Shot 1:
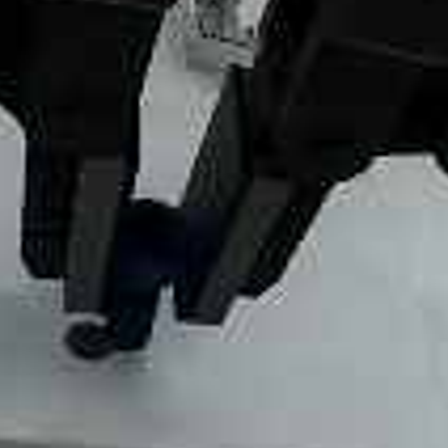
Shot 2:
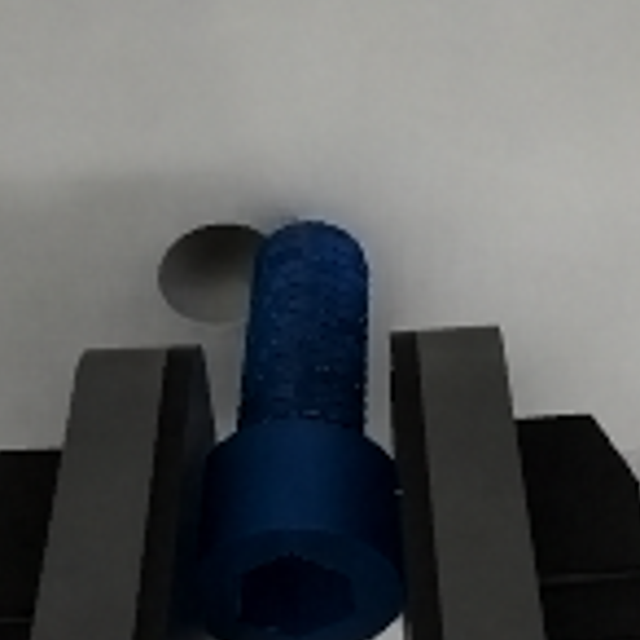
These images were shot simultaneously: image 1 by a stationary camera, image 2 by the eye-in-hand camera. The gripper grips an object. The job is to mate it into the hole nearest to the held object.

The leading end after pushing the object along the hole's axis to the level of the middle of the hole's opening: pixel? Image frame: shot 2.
(310, 252)

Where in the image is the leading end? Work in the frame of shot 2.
(311, 264)

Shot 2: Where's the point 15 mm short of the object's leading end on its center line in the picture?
(304, 426)

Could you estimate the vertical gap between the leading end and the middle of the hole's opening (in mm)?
1.4

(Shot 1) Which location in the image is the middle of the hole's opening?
(89, 340)

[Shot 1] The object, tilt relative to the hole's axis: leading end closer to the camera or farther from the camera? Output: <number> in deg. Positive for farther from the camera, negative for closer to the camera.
9

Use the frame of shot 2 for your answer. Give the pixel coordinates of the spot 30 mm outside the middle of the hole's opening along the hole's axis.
(239, 597)

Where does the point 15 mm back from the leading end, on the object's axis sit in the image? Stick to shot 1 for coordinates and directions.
(138, 282)

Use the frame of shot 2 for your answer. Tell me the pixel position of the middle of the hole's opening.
(222, 277)

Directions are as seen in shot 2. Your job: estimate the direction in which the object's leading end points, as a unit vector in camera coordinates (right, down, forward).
[-0.05, -0.59, 0.80]

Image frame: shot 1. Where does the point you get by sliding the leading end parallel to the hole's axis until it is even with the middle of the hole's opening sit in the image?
(125, 339)

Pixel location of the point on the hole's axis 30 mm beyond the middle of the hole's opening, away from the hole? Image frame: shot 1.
(131, 213)

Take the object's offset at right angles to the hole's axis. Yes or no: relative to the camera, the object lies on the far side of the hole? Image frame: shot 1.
Yes

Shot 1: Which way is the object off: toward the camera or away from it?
Away from the camera, 3.0 mm.

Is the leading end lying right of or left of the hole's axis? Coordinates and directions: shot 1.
right

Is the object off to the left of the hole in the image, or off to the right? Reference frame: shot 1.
It's off to the right.

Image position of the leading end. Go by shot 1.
(127, 334)

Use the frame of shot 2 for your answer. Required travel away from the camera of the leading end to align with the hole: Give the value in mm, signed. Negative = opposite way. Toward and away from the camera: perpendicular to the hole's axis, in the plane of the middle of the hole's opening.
1.3

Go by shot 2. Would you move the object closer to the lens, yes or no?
No
